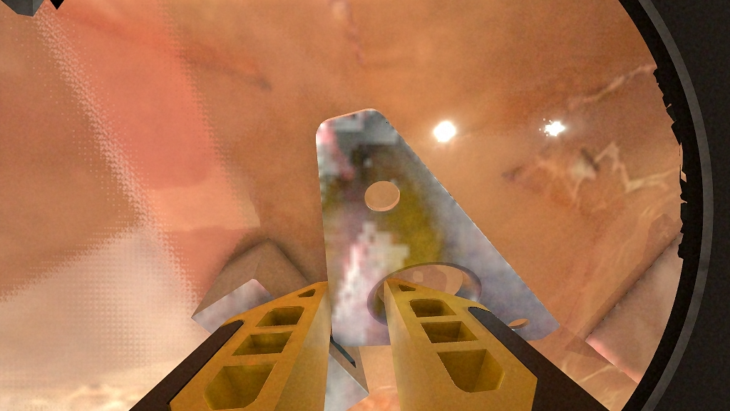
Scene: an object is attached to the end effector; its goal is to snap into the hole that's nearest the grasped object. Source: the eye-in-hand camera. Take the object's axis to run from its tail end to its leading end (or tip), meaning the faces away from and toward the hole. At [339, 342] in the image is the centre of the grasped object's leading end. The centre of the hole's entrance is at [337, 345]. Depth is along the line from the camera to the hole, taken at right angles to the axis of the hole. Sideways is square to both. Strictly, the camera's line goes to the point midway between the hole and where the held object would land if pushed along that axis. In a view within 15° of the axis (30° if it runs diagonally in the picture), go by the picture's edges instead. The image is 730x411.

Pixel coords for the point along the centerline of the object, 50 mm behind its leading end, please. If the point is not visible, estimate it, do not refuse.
[428, 296]

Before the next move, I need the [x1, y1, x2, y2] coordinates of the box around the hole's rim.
[316, 319, 356, 369]

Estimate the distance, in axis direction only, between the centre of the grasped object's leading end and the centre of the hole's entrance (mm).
3.3 mm

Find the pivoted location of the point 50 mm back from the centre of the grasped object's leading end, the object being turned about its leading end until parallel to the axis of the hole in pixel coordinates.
[428, 284]

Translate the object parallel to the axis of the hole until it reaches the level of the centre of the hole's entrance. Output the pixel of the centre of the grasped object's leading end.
[333, 346]

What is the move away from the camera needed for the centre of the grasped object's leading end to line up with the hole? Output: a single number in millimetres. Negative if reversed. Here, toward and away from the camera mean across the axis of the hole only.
5.3

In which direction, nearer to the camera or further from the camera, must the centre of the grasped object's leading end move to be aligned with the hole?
further

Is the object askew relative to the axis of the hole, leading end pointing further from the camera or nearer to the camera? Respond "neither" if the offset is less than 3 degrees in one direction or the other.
further

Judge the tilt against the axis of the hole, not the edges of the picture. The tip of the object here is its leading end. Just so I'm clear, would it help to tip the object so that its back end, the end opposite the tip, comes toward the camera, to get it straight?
No

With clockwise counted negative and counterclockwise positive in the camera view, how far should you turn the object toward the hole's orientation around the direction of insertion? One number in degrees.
-7°

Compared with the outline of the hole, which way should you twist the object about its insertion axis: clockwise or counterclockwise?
Twist it clockwise.

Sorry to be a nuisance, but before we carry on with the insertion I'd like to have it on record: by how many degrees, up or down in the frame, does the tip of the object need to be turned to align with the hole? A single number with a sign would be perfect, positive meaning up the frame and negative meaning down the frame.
-4°

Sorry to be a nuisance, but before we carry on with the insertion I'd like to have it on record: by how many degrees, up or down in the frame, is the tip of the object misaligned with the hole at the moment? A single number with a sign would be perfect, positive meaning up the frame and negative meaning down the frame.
+4°
